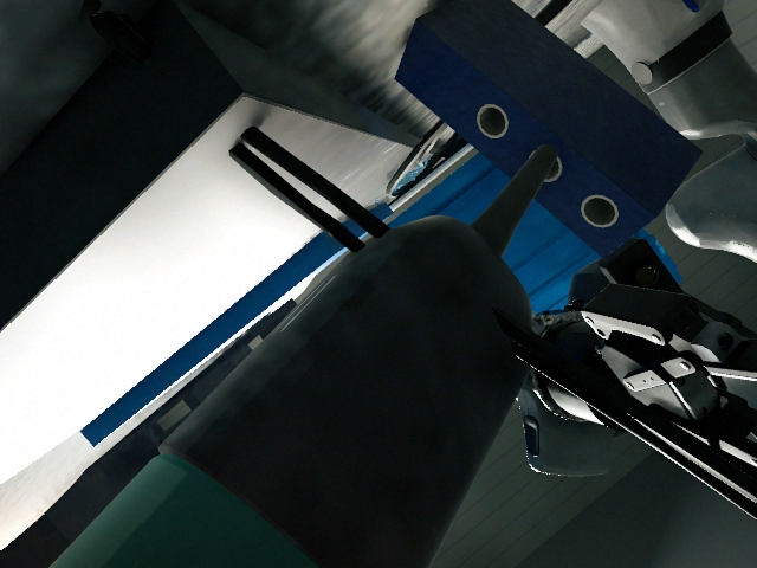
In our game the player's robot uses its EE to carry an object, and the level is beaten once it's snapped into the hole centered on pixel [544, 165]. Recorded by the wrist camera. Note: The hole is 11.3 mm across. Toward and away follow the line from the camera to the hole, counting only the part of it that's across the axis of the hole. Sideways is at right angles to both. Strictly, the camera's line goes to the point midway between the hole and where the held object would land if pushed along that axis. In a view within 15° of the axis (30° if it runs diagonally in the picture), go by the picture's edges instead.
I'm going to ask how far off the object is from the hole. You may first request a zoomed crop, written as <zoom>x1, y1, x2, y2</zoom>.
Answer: <zoom>480, 100, 610, 230</zoom>
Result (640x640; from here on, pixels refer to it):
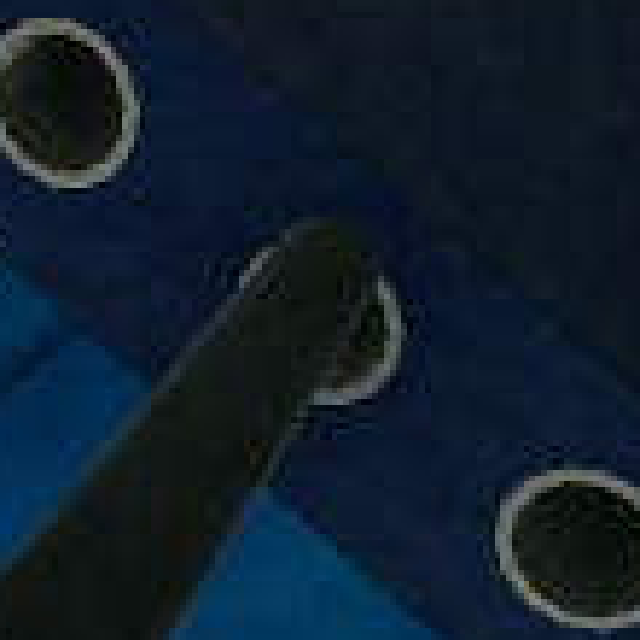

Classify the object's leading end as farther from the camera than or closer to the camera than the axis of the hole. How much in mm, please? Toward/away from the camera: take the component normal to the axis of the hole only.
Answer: 9.9 mm closer

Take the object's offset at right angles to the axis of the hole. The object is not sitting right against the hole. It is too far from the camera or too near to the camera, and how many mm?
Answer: Too near to the camera, by 9.9 mm.

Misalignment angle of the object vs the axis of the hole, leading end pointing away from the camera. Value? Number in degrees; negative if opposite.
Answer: 3

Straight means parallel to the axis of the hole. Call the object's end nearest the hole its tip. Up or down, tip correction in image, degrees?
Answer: Down 7°

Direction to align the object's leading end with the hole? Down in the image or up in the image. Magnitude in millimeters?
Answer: 2.5 mm down

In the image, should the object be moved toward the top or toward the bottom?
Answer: Bottom

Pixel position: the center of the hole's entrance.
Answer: (316, 322)

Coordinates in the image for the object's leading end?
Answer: (328, 264)

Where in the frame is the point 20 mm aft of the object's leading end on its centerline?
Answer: (223, 413)

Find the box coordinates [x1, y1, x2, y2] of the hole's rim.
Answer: [249, 253, 386, 390]

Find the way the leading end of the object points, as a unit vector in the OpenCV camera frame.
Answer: [0.54, -0.64, 0.55]

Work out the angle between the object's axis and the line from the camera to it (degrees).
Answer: 34

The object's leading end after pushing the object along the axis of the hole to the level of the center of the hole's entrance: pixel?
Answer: (380, 216)

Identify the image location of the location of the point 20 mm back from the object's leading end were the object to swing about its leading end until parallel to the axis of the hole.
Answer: (188, 395)

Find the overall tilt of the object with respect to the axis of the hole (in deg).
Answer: 8
